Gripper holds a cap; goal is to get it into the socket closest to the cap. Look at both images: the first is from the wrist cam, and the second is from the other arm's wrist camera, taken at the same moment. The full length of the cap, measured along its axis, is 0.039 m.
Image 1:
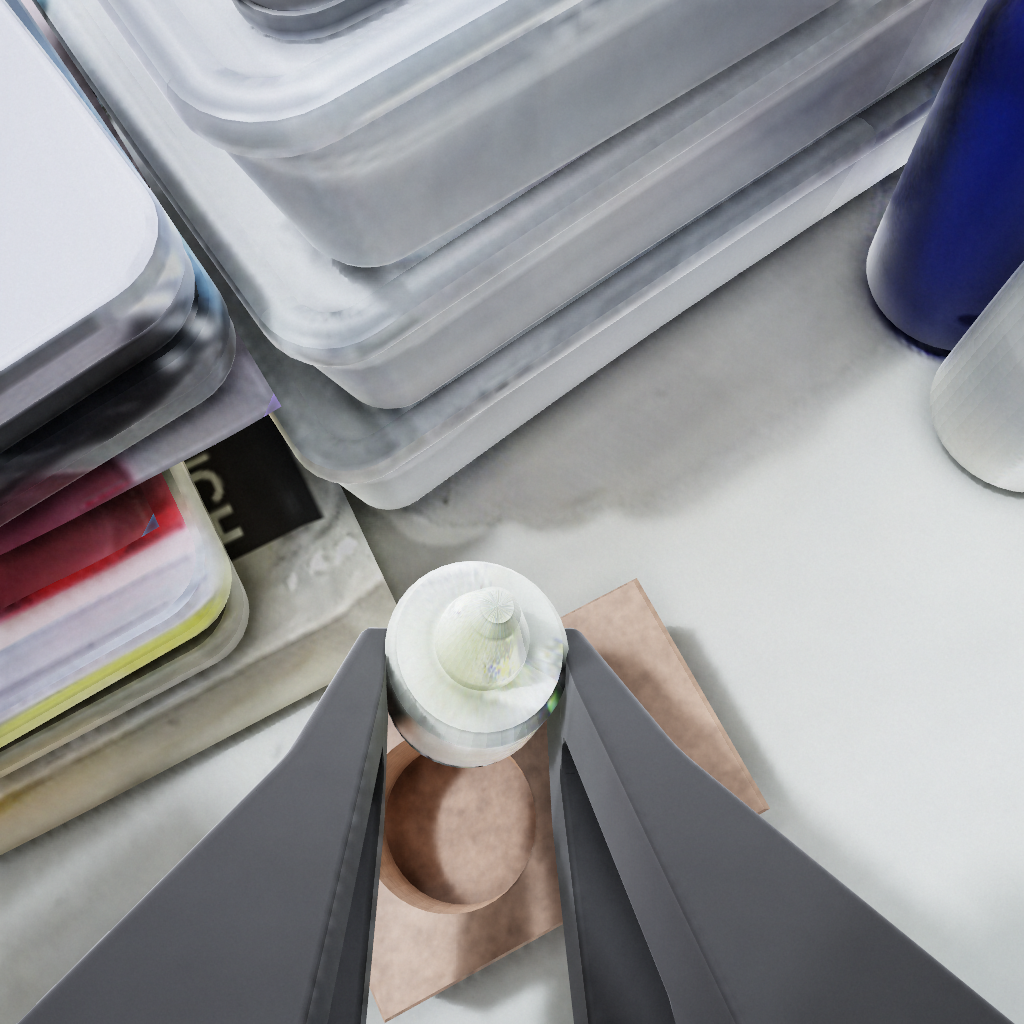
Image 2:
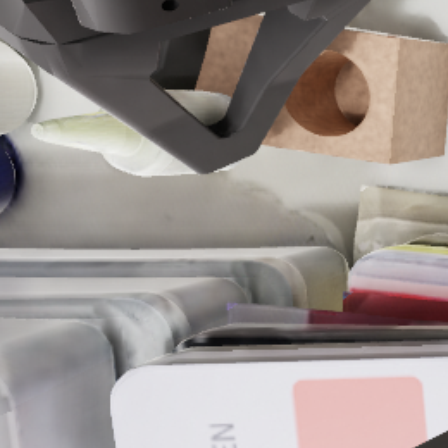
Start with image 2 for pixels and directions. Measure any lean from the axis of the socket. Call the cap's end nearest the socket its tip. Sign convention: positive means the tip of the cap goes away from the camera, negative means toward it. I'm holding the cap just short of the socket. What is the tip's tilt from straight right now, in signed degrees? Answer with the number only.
-10
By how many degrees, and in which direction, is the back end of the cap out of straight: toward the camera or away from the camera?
10°, away from the camera
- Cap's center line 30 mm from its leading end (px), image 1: (482,625)
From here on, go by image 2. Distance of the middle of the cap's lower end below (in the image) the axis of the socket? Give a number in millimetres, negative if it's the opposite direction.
10
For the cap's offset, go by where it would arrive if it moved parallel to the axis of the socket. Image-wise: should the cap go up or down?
Up
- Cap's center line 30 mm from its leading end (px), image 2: (88,134)
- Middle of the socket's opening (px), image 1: (447,819)
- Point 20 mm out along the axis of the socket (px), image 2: (276,93)
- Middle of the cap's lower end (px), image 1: (463,685)
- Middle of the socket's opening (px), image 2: (326,93)
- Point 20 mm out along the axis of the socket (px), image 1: (431,816)
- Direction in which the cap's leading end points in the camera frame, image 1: [-0.11, 0.38, 0.92]
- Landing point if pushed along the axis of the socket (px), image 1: (478,708)
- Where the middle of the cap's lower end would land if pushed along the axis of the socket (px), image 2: (285,127)
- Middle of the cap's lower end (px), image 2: (217,131)
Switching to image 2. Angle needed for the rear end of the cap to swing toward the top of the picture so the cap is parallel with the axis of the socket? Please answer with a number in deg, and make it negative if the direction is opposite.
-2
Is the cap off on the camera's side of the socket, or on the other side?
the other side
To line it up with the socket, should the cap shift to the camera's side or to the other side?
the camera's side
